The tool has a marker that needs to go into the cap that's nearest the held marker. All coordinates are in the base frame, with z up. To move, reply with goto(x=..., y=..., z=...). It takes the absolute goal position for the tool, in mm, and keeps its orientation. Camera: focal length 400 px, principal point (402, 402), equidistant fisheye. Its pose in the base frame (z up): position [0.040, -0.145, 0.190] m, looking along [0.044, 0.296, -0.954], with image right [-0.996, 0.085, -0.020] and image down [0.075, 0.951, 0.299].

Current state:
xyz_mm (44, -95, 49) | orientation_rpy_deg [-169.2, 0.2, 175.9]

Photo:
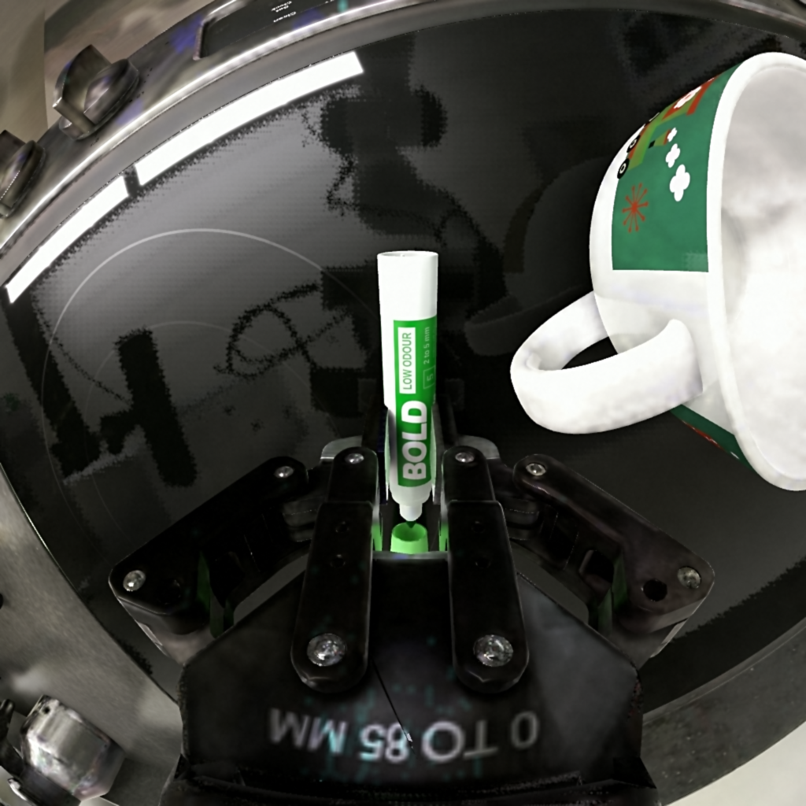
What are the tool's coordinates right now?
(44, -95, 49)
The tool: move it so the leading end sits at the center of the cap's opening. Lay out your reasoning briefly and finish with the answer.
Now at (44, -95, 49)
Move by (1, 1, 3)
x: 44 + 1 = 45
y: -95 + 1 = -94
z: 49 + 3 = 52
So: goto(x=45, y=-94, z=52)
